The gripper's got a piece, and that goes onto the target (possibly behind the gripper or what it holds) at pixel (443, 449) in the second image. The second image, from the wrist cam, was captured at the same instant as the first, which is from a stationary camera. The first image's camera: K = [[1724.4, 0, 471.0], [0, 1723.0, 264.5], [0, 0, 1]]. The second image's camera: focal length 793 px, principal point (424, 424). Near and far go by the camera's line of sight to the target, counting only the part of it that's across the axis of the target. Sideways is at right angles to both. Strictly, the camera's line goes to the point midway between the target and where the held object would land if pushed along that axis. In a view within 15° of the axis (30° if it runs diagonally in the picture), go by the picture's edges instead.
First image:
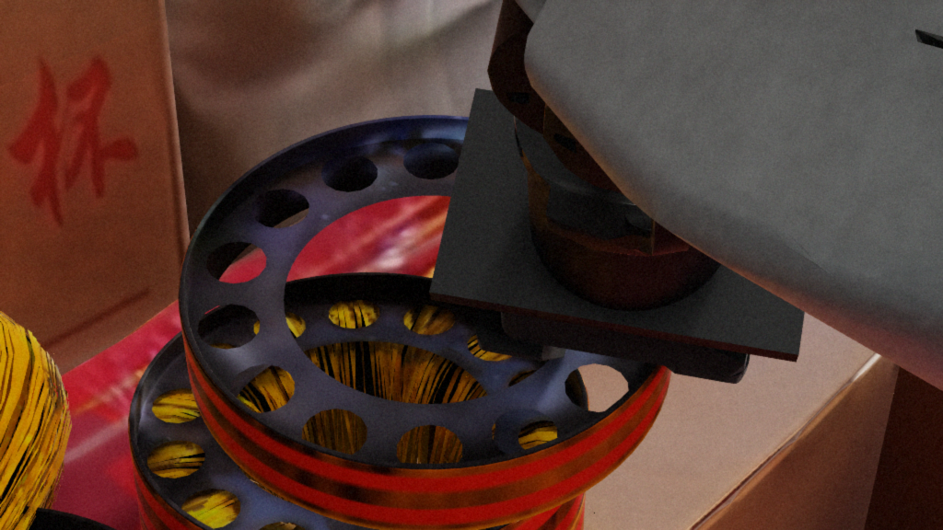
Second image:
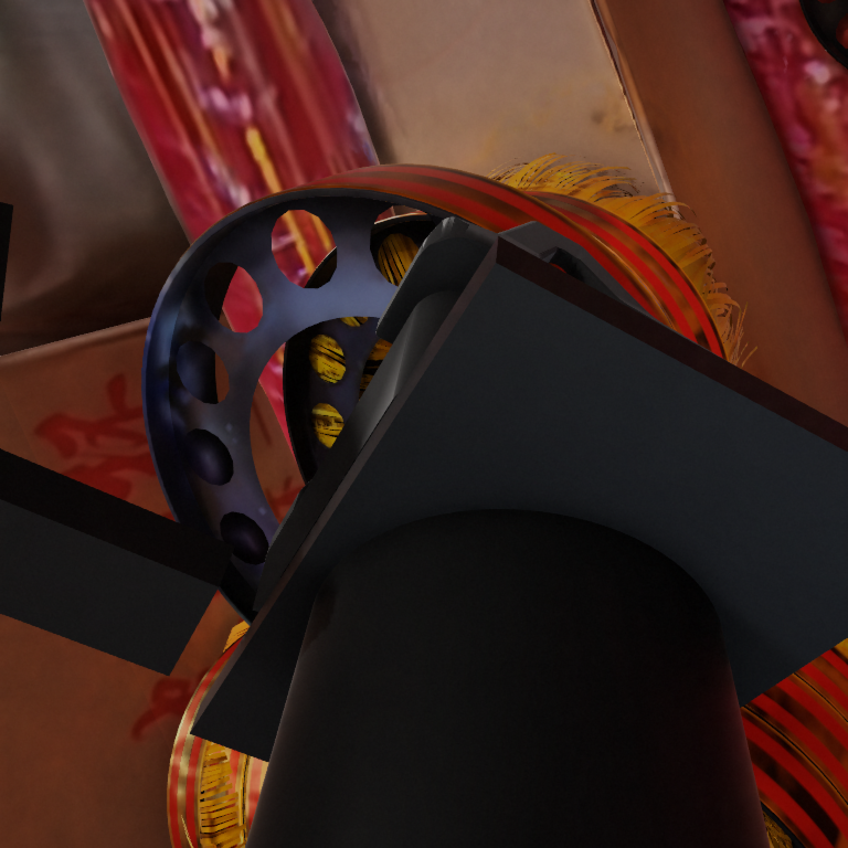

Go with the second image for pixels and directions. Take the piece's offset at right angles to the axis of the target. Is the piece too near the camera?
Yes
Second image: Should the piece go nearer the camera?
No
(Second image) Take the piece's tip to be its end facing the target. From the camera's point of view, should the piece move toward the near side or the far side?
Toward the far side.
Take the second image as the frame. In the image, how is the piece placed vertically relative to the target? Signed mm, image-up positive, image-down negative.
+3 mm
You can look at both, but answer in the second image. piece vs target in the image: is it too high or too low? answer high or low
high
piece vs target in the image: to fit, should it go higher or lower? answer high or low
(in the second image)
low
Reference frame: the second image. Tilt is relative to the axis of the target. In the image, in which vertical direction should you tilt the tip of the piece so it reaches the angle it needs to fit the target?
Down
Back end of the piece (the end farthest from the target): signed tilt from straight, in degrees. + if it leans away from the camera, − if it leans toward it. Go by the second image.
-5°
